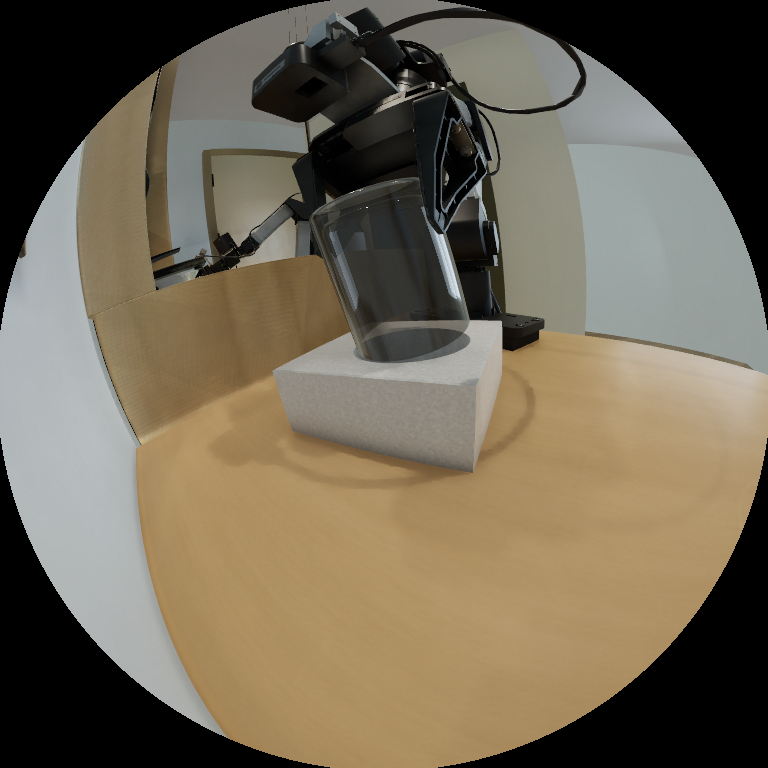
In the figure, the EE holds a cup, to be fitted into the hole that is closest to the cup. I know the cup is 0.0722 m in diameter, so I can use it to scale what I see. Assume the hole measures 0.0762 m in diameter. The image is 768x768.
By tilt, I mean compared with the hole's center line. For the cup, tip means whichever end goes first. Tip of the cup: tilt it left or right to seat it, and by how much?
Left by 9°
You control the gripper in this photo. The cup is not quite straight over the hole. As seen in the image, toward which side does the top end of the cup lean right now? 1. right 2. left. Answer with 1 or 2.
2
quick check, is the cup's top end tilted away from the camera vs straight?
no
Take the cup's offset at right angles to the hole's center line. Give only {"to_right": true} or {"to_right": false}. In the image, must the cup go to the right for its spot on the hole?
{"to_right": false}
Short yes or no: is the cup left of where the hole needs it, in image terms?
No
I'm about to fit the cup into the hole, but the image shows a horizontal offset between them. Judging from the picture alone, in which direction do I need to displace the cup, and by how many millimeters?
Left, 1.3 mm.
